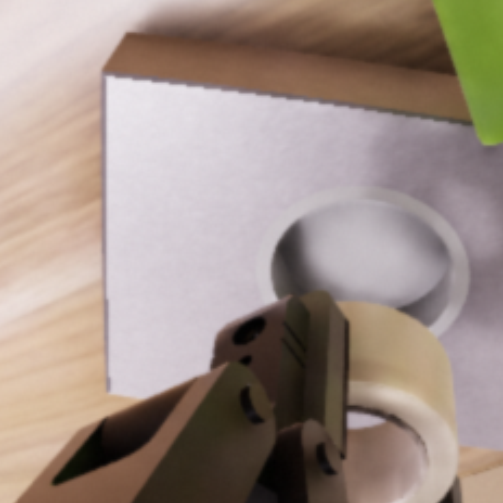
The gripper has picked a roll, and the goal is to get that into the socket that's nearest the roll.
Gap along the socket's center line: 33.4 mm
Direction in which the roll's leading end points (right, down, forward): [0.05, -0.61, 0.79]
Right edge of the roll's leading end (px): (451, 386)
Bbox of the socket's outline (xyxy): [270, 199, 454, 348]
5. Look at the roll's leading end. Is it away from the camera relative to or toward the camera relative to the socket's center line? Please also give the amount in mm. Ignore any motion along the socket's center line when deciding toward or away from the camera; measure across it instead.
Away, 0.5 mm
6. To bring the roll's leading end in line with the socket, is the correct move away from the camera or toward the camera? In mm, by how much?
Toward, 0.5 mm
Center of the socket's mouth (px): (362, 277)
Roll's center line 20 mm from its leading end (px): (349, 453)
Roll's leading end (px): (350, 380)
